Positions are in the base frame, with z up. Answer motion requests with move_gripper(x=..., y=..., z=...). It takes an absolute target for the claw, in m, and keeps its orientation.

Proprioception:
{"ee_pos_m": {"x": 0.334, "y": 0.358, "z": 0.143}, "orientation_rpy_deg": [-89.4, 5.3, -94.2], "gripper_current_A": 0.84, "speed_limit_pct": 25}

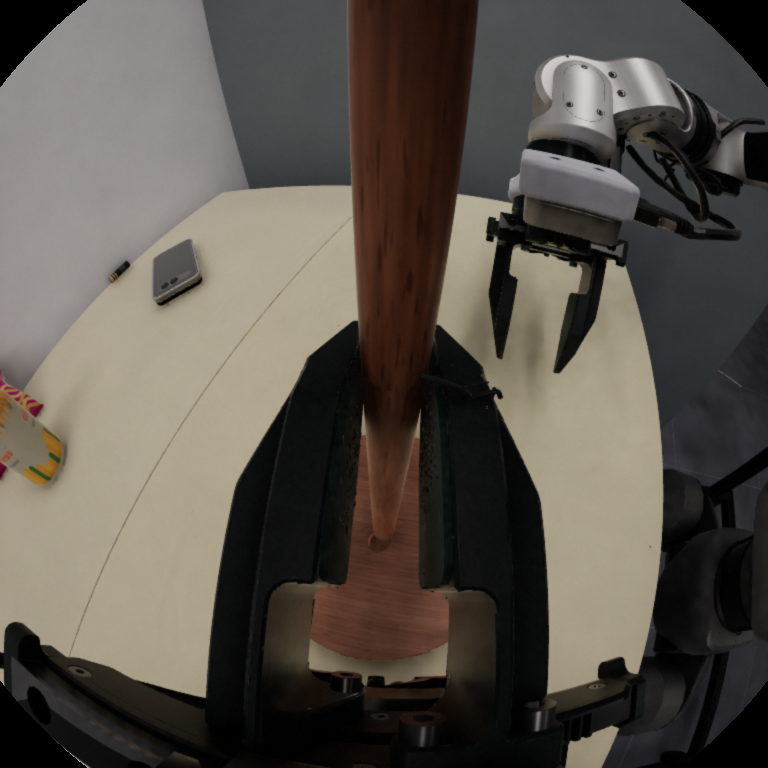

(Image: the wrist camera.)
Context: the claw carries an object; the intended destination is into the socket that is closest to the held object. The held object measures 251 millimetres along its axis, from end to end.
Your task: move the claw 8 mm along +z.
move_gripper(x=0.334, y=0.358, z=0.151)
